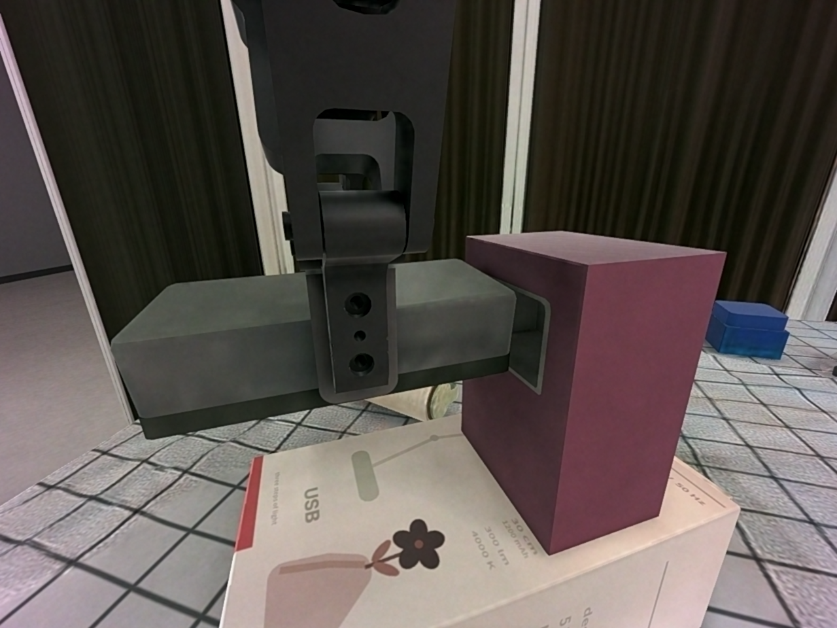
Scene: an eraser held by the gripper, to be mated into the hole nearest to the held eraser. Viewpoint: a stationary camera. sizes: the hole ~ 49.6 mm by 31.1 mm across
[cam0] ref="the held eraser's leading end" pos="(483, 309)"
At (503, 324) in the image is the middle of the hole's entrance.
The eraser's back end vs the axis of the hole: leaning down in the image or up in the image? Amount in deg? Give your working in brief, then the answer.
Leading end at (483, 309)
50 mm back along its center line: (355, 326)
If it were straight, that would be at (355, 324)
The difference has a component of 1.6 px down in the image
At about 2.83 px/mm, that's 1.6 / 2.83 = 0.6 mm
Its back end leans asin(0.6 / 50) = 1° that way, so its leading end points up in the image
Answer: Down, 1°
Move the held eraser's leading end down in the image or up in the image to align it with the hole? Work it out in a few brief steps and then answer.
Leading end at (483, 309), hole at (503, 324)
Gap along the axis ≈ 7.1 mm
Pushed straight in, it lands at (499, 307)
Its miss has a component of 17.7 px up in the image
Scale that way ≈ 2.53 px/mm
Offset = 17.7 / 2.53 = 7.0 mm
Answer: Down
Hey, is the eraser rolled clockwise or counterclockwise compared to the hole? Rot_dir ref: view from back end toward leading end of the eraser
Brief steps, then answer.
Across its leading end, its midline runs from (481, 342) to (486, 272)
Matched to the hole, that would run from (482, 343) to (484, 272)
So it's rolled about 5° clockwise
Answer: Clockwise
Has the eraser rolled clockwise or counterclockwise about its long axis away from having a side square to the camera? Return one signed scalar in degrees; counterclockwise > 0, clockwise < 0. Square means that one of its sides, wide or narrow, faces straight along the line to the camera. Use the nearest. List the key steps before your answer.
Across its leading end, its midline runs from (481, 342) to (486, 272)
Square to the camera, that would run from (488, 346) to (478, 271)
So it's rolled about 25° clockwise
Answer: -25
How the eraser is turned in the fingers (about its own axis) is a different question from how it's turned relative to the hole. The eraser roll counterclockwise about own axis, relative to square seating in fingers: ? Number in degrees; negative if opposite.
-2
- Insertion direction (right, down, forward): [0.95, -0.11, 0.28]
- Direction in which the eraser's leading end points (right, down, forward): [0.95, -0.13, 0.28]
